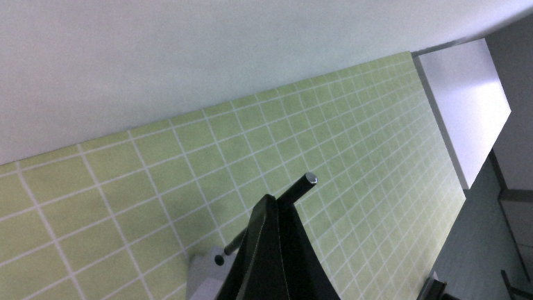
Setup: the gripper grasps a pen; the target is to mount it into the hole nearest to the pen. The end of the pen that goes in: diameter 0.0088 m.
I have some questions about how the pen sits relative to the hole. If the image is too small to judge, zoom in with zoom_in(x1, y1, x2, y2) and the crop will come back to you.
zoom_in(170, 200, 270, 300)
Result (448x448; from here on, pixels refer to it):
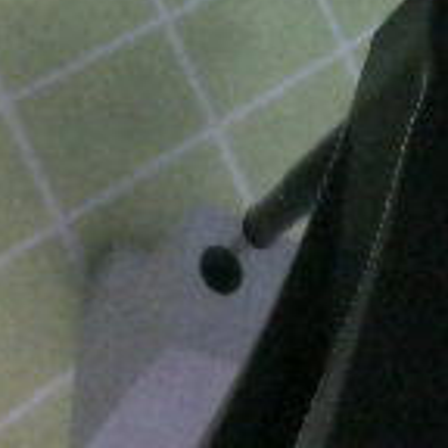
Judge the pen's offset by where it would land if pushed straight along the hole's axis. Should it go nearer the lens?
No
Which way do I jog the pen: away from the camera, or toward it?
away
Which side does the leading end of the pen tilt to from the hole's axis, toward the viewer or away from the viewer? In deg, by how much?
away, 24°
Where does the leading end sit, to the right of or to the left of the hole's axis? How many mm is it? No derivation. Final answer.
left, 0.4 mm
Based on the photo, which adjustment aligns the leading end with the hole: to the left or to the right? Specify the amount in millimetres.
right, 0.4 mm
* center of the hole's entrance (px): (221,269)
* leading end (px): (235,248)
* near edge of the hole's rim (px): (208,285)
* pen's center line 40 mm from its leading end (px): (310,182)
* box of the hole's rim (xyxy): [201, 247, 241, 293]
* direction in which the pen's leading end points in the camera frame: [-0.51, 0.68, 0.53]
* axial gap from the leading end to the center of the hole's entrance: 8.8 mm
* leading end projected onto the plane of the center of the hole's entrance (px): (214,276)
